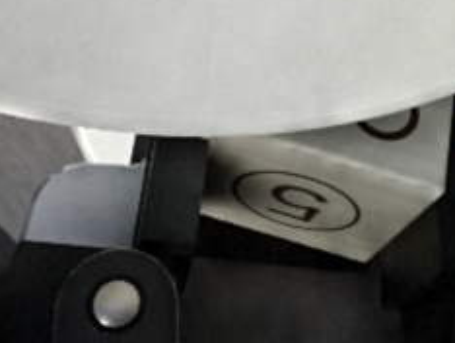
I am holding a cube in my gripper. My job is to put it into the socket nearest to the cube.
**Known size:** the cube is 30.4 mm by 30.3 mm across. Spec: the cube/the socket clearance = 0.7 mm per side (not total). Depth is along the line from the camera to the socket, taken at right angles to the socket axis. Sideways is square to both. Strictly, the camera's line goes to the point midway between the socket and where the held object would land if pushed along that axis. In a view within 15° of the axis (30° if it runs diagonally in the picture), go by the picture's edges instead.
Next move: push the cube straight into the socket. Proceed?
No. Twist the cube 10.4 deg anticlockwise, as seen from its back end. Then push it straight in.

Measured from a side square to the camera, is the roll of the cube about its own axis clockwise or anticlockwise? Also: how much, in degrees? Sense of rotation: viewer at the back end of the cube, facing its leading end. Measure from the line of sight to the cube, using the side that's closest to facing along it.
Anticlockwise, 11.5 deg

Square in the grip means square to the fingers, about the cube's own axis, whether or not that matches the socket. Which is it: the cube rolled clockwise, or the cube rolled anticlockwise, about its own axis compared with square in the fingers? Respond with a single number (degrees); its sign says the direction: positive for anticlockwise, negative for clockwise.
-10.3
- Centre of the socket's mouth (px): (285, 178)
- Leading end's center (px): (296, 152)
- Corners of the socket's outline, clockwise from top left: (208, 91), (366, 114), (369, 274), (186, 255)
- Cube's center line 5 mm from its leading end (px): (302, 139)
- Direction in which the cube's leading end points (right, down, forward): [-0.21, 0.51, 0.83]
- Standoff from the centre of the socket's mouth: 10.9 mm
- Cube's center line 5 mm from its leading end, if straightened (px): (302, 139)
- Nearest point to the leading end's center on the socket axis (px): (297, 154)
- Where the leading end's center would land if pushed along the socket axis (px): (283, 177)
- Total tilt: 0.5 deg
